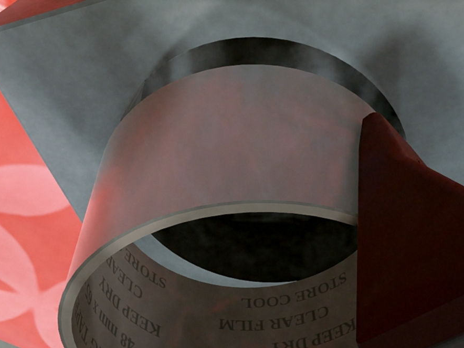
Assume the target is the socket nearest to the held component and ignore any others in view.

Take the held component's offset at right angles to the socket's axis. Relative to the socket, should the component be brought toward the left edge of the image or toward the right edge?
It should be brought toward the right edge.
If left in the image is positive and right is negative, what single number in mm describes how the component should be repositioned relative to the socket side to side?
-1.3 mm
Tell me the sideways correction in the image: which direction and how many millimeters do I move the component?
Right, 1.3 mm
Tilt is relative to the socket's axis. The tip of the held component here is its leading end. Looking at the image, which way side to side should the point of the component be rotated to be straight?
Right
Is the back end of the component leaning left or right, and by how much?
Right, 8°
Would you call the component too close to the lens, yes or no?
No
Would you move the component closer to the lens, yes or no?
Yes
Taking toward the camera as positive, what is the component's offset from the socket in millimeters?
-0.8 mm
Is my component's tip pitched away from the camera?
No.
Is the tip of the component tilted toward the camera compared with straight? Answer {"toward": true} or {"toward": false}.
{"toward": true}
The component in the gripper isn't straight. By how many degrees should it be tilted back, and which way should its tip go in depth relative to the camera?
4°, tip away from the camera
